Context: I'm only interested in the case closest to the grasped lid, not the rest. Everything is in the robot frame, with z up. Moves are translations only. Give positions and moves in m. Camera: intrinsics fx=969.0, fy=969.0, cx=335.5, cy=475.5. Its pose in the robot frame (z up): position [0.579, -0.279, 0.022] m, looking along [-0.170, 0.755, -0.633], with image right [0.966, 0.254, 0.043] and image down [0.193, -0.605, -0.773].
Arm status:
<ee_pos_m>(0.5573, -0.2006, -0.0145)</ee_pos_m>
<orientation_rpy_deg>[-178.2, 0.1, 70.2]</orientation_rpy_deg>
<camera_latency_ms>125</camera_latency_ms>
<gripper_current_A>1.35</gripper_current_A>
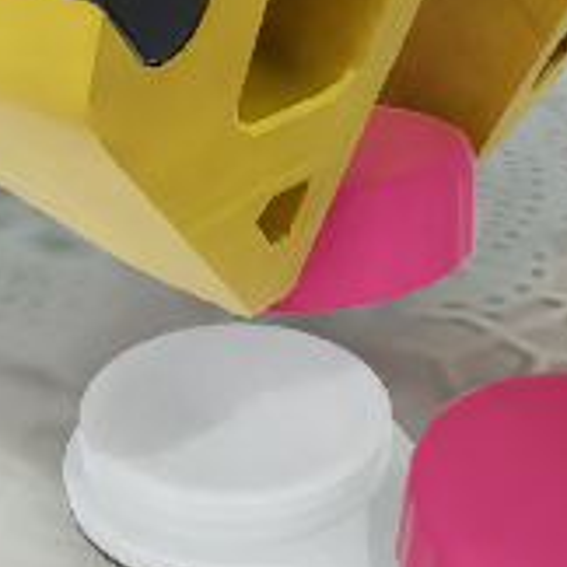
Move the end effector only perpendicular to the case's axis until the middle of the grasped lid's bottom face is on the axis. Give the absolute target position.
(0.5545, -0.2144, -0.0145)
